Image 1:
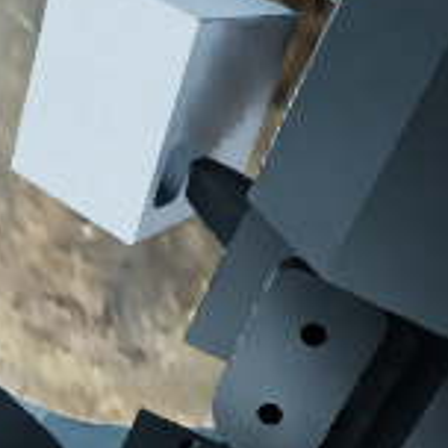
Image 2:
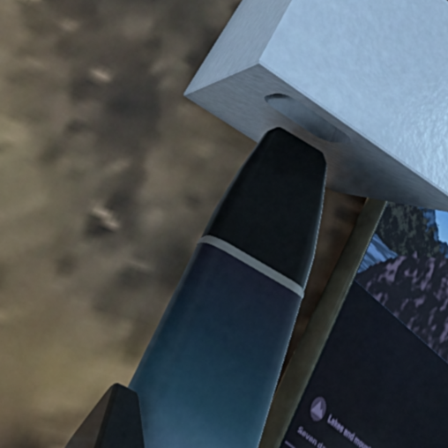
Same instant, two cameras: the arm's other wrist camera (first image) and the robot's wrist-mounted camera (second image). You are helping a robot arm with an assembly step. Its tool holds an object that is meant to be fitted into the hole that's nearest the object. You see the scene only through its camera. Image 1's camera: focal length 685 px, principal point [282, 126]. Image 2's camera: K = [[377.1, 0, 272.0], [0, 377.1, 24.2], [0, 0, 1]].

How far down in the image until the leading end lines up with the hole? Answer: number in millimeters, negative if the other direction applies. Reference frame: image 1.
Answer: 2.2
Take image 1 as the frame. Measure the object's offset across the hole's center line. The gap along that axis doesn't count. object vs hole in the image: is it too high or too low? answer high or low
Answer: high
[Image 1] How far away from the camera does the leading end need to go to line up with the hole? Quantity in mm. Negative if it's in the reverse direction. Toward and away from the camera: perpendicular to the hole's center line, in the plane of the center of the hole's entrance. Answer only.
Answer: -1.1
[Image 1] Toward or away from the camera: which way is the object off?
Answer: Away from the camera
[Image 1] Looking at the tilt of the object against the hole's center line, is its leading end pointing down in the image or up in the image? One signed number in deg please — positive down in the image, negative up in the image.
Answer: -8
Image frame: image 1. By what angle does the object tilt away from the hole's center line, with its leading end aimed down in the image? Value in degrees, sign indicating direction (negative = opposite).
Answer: -8
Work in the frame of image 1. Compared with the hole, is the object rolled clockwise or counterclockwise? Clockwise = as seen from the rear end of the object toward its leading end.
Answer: Counterclockwise
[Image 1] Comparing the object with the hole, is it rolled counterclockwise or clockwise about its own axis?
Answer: Counterclockwise
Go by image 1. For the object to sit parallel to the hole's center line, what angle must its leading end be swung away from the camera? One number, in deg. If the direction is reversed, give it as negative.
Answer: -8
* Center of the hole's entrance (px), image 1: [174, 174]
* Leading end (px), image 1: [193, 176]
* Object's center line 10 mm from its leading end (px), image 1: [217, 195]
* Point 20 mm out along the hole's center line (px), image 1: [230, 206]
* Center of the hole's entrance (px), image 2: [306, 119]
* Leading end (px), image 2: [298, 142]
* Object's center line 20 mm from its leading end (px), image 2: [264, 228]
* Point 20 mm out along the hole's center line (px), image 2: [270, 202]
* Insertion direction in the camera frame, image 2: [0.43, -0.77, 0.47]
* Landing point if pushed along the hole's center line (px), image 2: [306, 122]
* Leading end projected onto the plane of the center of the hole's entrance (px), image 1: [179, 168]
